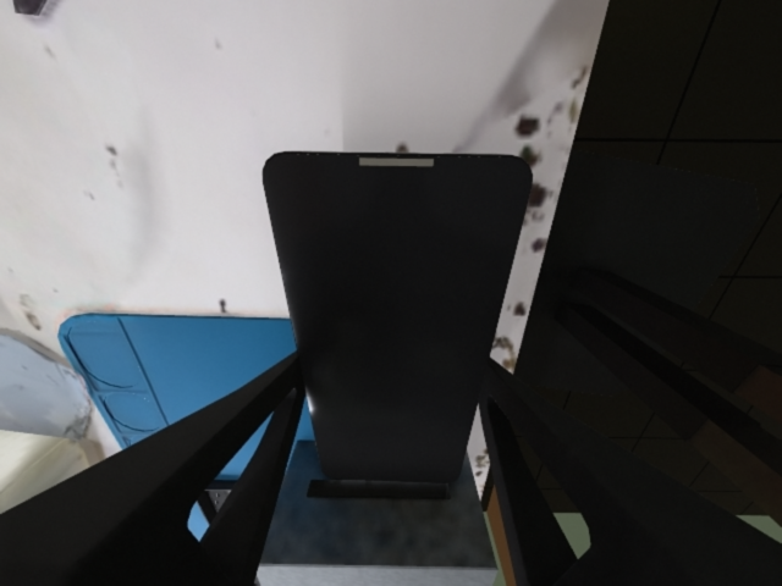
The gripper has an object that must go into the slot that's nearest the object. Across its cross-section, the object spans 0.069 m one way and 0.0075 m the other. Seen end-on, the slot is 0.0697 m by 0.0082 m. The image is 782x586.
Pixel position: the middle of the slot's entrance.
(378, 489)

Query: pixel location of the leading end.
(390, 473)

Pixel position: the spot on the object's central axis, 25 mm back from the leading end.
(390, 444)

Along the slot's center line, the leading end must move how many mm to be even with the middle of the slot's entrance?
0 mm

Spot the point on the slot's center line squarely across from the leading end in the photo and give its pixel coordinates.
(378, 488)

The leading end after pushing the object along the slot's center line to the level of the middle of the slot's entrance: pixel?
(390, 474)

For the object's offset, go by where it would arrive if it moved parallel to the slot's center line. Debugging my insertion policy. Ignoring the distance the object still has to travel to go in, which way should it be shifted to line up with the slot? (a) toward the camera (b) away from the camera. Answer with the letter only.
a

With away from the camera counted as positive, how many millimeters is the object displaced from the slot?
7 mm

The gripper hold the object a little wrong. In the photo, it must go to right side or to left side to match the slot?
Left side

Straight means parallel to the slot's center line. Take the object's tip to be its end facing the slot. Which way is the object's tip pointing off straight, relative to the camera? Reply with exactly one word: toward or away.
away

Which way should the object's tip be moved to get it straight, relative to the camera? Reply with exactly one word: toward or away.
toward
